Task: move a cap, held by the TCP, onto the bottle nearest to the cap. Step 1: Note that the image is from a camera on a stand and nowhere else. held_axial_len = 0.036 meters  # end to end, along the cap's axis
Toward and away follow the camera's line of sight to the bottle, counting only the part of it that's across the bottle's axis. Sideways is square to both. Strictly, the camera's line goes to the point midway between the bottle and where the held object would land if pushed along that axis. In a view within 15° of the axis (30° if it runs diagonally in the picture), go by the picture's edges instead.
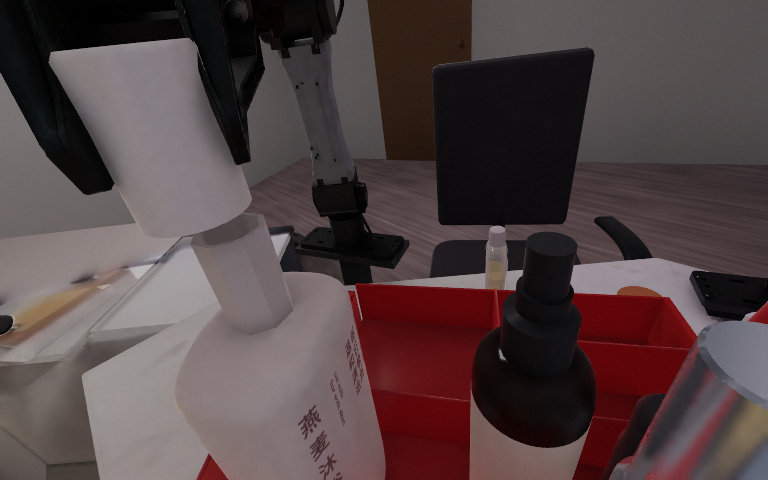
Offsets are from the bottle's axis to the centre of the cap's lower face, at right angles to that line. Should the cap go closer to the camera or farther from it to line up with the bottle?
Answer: Farther
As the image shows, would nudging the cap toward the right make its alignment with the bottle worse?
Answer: No
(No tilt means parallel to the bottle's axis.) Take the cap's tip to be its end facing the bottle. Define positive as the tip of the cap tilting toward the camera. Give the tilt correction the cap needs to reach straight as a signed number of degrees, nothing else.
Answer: 3
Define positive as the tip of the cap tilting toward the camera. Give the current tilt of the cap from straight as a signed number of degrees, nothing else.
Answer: -3
